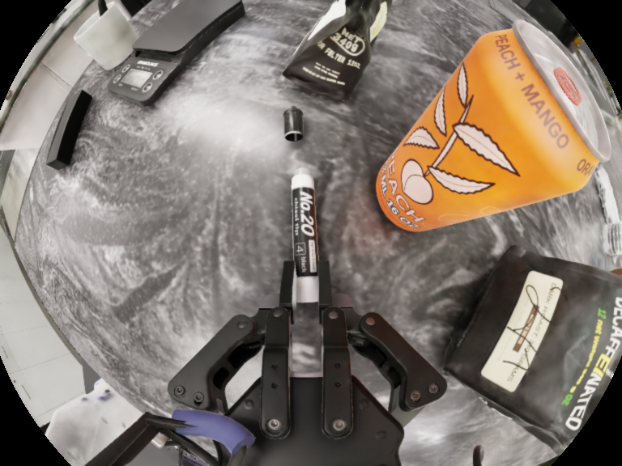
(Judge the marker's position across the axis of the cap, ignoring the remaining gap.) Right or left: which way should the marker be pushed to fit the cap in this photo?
It should be pushed to the left.

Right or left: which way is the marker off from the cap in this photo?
It's off to the right.

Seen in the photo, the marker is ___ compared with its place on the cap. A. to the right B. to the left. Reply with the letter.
A

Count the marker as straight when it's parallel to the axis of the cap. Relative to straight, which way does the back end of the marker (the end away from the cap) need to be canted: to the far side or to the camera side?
Far side

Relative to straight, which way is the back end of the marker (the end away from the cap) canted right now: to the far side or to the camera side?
Camera side
